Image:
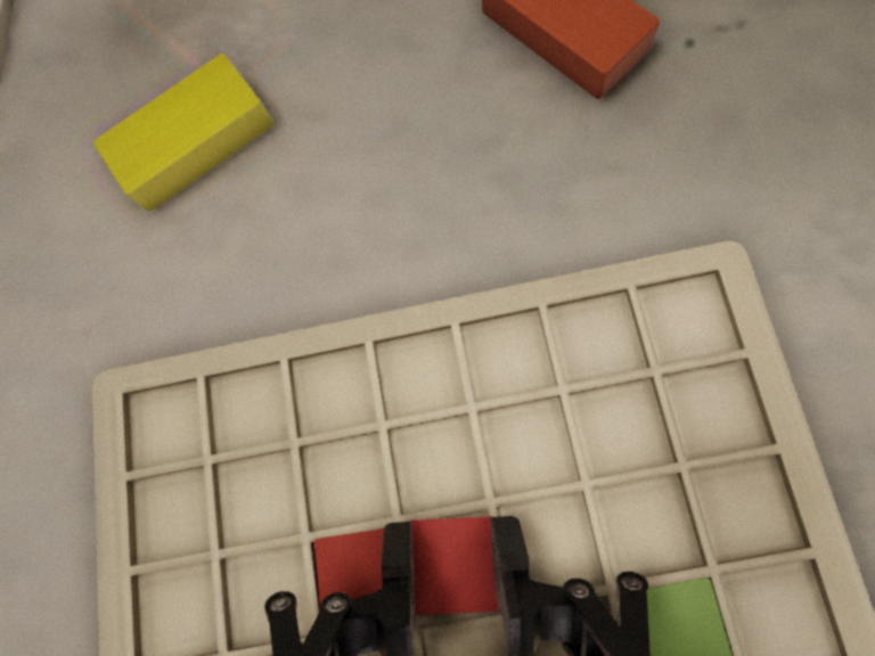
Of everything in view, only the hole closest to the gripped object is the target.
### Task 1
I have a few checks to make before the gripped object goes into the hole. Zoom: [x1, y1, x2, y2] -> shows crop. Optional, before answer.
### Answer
[360, 456, 560, 656]
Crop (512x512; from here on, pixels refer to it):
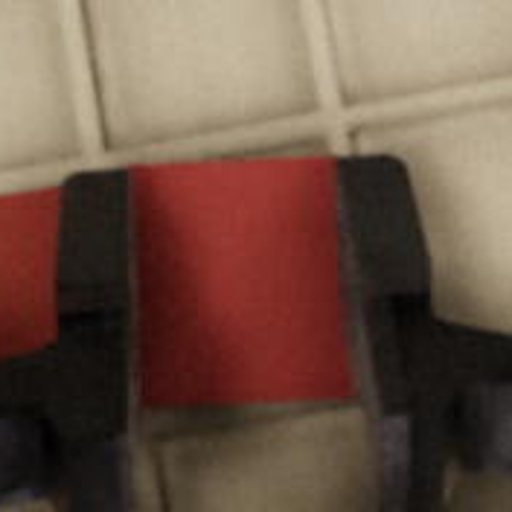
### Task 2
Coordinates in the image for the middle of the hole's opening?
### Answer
(238, 273)
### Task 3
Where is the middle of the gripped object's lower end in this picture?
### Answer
(236, 275)
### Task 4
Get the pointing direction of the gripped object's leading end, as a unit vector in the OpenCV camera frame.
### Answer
[-0.01, 0.26, 0.97]
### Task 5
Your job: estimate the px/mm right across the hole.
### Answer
8.5
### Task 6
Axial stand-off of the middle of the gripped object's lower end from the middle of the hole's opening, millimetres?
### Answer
Hard to tell from nearly end-on: probably 0 to 15 mm. A look from the side would help.
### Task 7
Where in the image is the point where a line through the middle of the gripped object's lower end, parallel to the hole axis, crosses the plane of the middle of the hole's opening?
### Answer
(238, 272)
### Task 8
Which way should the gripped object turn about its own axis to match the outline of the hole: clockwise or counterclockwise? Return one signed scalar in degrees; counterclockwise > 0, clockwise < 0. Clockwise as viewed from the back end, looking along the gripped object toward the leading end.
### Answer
8
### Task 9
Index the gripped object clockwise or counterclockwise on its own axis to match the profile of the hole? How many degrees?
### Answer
Counterclockwise, 8 deg
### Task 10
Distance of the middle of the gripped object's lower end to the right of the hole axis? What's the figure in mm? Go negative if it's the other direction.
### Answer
0
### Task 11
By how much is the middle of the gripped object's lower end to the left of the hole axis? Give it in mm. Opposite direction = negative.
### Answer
0
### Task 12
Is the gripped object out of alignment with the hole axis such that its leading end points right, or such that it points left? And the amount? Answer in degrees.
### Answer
Left, 7 deg
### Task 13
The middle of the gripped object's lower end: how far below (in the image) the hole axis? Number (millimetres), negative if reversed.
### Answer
0
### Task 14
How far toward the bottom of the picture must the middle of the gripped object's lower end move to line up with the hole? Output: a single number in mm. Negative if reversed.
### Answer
0
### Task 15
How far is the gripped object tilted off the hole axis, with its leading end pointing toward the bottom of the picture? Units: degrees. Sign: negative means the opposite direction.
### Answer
1
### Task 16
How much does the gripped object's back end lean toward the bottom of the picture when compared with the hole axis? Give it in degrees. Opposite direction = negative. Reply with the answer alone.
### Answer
-1
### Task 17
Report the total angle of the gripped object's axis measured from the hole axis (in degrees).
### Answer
7 deg
